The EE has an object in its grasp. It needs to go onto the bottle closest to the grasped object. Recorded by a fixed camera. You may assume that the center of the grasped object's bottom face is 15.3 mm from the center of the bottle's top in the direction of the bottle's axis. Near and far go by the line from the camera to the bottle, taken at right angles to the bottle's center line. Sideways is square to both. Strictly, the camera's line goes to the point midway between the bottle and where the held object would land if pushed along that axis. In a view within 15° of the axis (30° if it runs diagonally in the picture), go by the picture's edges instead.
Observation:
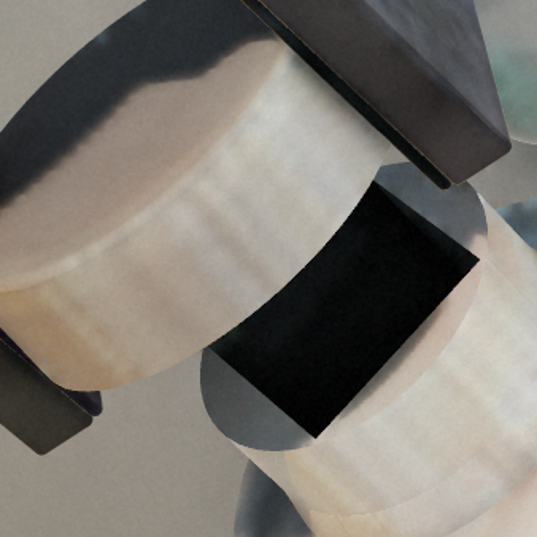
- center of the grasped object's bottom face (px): (216, 220)
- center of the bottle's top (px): (341, 304)
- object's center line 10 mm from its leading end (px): (143, 139)
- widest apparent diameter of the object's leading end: 458 px
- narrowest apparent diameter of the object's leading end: 179 px
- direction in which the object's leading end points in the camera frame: [0.58, 0.67, 0.46]
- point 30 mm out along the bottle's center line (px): (134, 99)
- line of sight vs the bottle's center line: 54°
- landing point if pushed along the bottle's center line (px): (320, 321)
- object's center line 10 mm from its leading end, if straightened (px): (145, 151)
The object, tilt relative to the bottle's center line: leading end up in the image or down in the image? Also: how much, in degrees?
down, 3°
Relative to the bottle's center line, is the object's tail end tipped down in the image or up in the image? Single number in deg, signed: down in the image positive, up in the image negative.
-3
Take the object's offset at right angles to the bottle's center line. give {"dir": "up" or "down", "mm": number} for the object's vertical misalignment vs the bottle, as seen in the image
{"dir": "down", "mm": 2.4}
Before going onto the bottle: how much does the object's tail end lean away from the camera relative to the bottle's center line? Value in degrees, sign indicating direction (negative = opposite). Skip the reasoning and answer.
11
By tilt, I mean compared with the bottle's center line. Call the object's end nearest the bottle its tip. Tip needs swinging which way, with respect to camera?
Away from the camera.
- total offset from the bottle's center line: 2.5 mm
